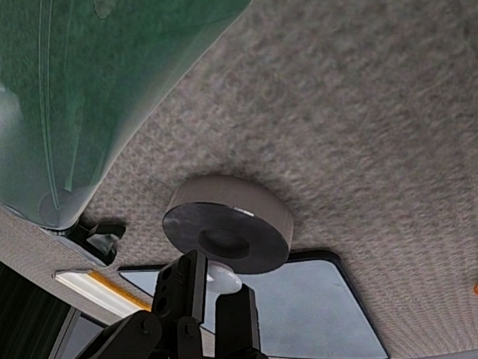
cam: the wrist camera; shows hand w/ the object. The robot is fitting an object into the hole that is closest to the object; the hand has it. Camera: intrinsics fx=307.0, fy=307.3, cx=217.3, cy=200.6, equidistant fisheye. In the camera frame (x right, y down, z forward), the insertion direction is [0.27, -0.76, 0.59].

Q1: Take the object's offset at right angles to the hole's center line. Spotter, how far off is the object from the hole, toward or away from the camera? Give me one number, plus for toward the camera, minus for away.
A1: +3.2 mm
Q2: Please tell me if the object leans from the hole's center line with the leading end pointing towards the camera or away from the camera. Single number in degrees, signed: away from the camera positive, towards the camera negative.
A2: +1.6
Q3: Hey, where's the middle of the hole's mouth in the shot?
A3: [223, 245]
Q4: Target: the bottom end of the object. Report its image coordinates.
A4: [215, 270]
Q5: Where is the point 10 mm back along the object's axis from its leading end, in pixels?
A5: [210, 287]
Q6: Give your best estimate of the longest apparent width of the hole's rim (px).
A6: 55 px
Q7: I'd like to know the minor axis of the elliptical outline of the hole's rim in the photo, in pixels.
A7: 27 px
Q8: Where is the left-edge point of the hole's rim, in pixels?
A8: [197, 236]
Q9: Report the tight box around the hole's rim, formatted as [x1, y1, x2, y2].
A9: [197, 228, 250, 258]
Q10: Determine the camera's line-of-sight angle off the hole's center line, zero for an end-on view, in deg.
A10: 61.5 deg
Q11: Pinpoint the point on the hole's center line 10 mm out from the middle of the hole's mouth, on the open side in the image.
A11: [218, 260]
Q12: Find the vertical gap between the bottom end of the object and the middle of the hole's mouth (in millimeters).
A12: 17.1 mm
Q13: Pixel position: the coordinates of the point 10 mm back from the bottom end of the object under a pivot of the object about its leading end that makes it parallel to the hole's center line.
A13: [210, 287]
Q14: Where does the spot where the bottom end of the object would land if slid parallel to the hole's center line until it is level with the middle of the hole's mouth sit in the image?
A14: [224, 242]
